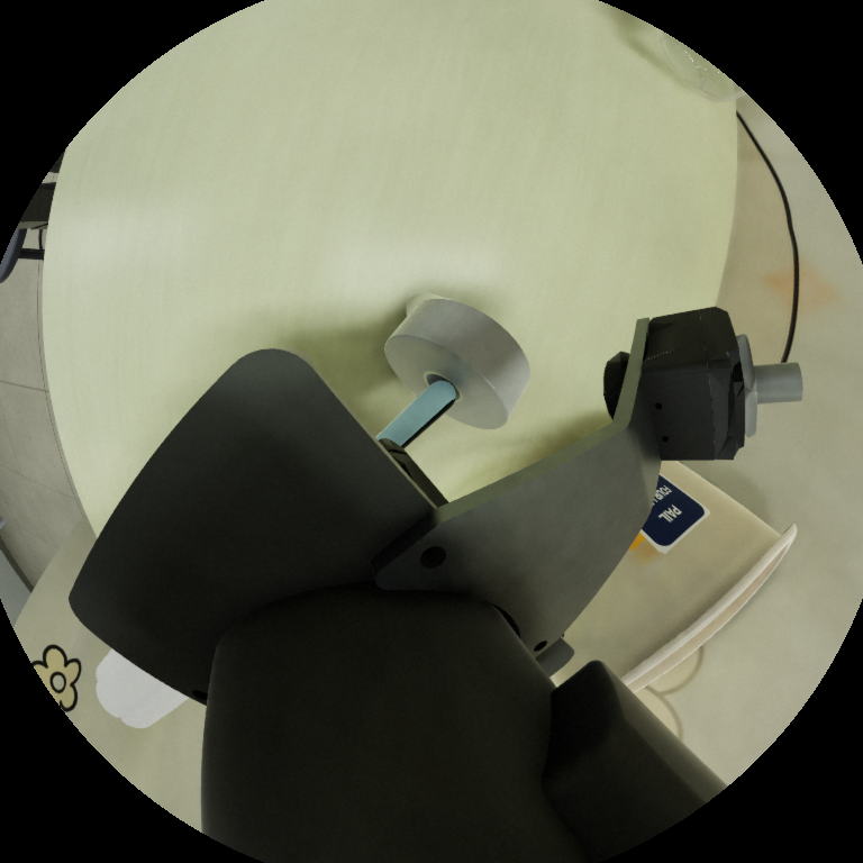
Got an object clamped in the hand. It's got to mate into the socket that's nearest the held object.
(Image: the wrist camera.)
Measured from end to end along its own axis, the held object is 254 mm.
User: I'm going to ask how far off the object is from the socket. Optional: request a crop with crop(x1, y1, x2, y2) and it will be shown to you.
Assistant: crop(340, 340, 500, 500)
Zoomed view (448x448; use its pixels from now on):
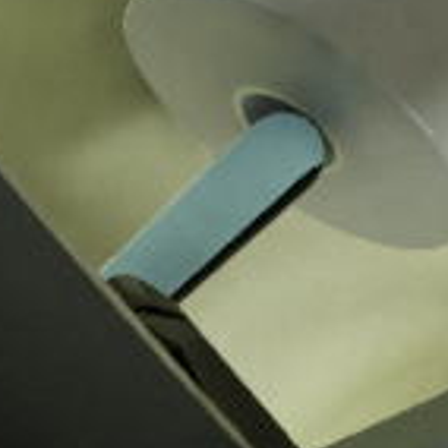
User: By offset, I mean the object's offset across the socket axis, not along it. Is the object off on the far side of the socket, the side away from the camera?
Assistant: No
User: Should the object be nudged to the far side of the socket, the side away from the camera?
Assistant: Yes
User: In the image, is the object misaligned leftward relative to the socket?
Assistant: No
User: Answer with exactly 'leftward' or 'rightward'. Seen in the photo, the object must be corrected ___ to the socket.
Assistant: leftward
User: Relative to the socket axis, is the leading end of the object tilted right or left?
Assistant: right
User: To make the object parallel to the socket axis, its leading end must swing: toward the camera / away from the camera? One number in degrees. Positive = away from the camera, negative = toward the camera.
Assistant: -1.5
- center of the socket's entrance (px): (287, 131)
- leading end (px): (310, 129)
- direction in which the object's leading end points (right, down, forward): [0.71, -0.65, 0.27]
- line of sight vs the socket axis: 68.2 degrees
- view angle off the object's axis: 66.2 degrees
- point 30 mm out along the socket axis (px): (187, 276)
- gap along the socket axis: 1 mm
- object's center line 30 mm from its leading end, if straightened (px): (205, 283)
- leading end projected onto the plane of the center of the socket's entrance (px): (314, 123)
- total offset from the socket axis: 10 mm
